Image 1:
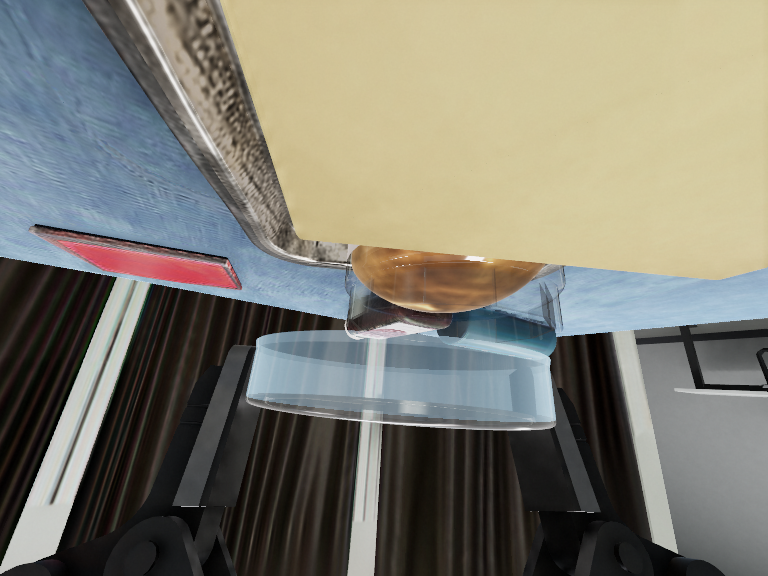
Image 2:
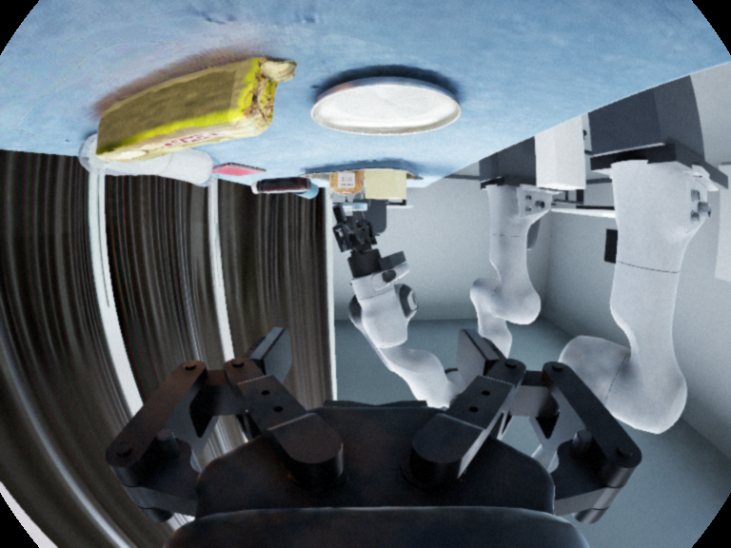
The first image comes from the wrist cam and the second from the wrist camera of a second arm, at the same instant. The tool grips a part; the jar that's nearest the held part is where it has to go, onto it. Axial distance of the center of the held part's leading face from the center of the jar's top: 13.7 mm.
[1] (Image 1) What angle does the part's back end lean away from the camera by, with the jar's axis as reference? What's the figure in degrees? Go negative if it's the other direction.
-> -1
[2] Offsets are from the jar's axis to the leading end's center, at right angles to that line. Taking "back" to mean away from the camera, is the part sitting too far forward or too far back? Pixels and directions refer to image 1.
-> too far forward
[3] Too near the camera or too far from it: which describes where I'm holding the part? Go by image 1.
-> Too near the camera.
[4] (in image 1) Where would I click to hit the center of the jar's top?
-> [445, 329]
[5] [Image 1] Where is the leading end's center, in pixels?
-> [398, 357]
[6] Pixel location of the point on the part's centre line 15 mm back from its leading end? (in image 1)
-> [395, 409]
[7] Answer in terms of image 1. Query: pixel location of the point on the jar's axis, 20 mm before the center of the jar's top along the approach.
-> [445, 382]
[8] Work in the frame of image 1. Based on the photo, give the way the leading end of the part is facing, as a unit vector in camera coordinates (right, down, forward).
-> [0.07, -0.94, 0.34]
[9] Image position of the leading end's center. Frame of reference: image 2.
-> [348, 204]
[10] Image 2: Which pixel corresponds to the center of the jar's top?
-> [346, 198]
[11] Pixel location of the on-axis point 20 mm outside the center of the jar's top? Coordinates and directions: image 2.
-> [346, 207]
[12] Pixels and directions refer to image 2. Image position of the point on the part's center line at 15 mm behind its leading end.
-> [348, 210]
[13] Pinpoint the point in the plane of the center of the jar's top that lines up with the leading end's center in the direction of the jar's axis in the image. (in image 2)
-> [348, 198]
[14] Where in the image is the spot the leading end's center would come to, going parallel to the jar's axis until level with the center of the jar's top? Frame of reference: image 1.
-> [400, 315]
